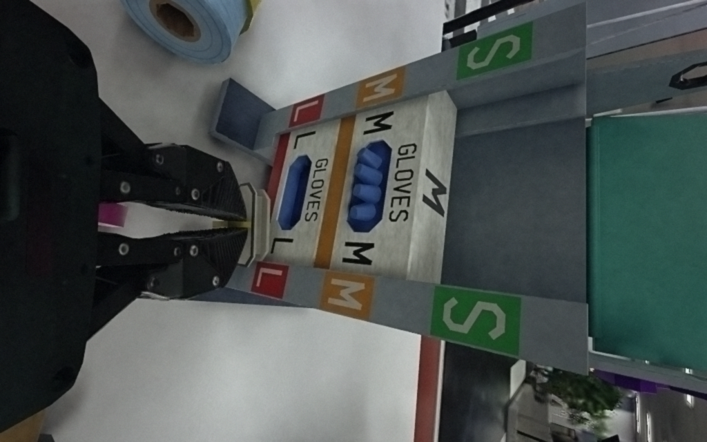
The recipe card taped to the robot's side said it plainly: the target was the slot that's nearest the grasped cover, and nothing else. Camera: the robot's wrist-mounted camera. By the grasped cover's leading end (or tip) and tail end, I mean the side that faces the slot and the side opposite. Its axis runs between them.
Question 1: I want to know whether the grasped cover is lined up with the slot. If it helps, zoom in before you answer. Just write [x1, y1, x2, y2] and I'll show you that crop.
[170, 70, 430, 330]
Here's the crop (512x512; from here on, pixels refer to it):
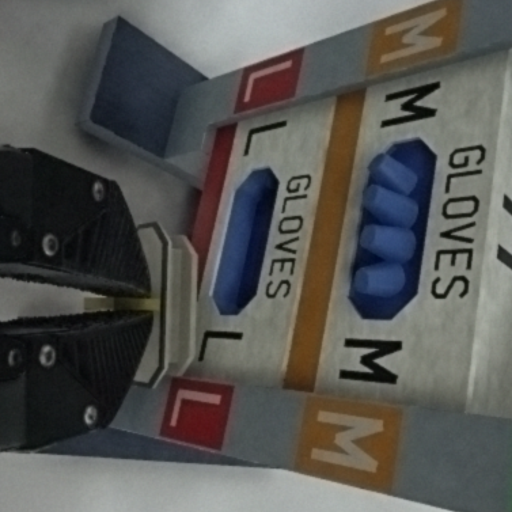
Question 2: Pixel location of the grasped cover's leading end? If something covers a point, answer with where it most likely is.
(176, 305)
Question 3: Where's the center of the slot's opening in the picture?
(244, 239)
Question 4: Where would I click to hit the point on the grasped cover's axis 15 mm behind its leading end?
(137, 304)
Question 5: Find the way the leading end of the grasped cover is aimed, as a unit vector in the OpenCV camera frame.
[0.63, 0.04, 0.77]
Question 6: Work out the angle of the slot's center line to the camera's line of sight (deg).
52.4°
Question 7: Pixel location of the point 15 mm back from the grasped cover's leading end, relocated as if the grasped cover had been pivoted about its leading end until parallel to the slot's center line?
(140, 294)
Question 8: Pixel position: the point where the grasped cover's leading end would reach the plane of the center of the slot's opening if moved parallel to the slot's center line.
(200, 313)
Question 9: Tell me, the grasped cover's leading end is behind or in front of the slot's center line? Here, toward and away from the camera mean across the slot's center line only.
Behind
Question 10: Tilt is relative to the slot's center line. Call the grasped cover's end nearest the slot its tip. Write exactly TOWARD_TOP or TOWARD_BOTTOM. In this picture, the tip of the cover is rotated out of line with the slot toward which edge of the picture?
TOWARD_TOP
